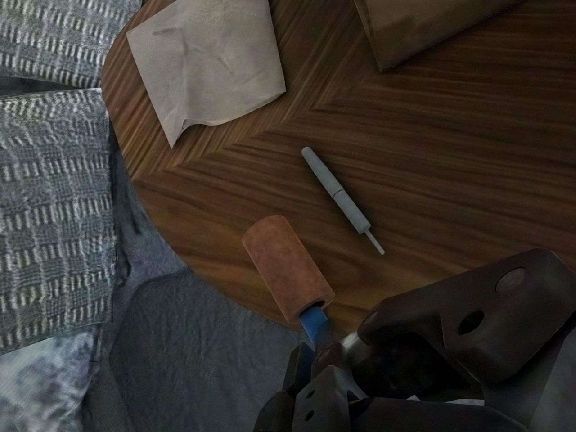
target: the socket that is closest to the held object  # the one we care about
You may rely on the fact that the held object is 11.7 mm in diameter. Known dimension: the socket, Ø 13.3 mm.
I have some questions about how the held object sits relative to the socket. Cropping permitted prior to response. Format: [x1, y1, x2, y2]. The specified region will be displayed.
[260, 260, 360, 360]
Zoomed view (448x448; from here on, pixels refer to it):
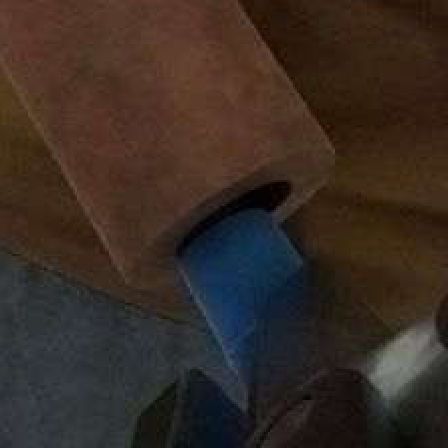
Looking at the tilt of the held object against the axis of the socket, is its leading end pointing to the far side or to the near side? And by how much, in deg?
far side, 6°
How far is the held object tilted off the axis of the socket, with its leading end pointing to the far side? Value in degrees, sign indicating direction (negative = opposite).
6
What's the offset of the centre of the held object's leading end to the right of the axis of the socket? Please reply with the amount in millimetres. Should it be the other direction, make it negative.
-1.8
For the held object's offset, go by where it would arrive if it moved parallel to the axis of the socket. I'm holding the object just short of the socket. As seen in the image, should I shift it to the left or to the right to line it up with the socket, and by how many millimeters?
To the right, 1.8 mm
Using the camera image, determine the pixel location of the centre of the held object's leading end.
(224, 240)
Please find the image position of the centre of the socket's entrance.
(233, 220)
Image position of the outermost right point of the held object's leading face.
(269, 211)
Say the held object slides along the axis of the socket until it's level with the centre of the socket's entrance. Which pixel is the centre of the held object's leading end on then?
(218, 230)
